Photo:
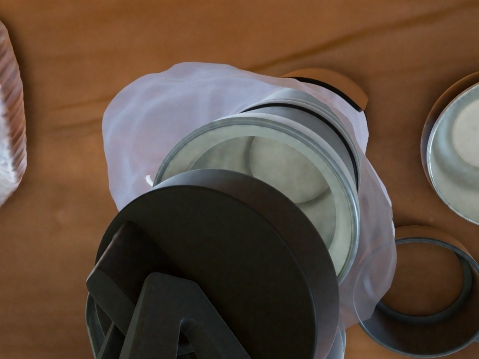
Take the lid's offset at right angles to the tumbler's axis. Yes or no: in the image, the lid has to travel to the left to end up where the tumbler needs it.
No
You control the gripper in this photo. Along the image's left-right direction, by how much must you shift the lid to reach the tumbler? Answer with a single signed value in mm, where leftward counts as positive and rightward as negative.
-5.2 mm
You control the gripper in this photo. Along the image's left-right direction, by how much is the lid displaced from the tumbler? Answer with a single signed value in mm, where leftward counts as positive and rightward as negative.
+5.2 mm
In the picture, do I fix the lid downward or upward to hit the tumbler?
Fix it upward in the picture.
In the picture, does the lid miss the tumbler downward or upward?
It misses downward in the picture.
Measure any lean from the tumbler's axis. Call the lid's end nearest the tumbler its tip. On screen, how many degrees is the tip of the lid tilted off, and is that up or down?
6°, down
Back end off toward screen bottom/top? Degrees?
Toward screen top, 6°
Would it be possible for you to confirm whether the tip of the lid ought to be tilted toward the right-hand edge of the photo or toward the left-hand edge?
It ought to be tilted toward the left-hand edge.
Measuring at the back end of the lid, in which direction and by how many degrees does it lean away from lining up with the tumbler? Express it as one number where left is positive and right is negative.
+8°
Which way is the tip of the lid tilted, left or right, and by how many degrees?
Right, 8 degrees
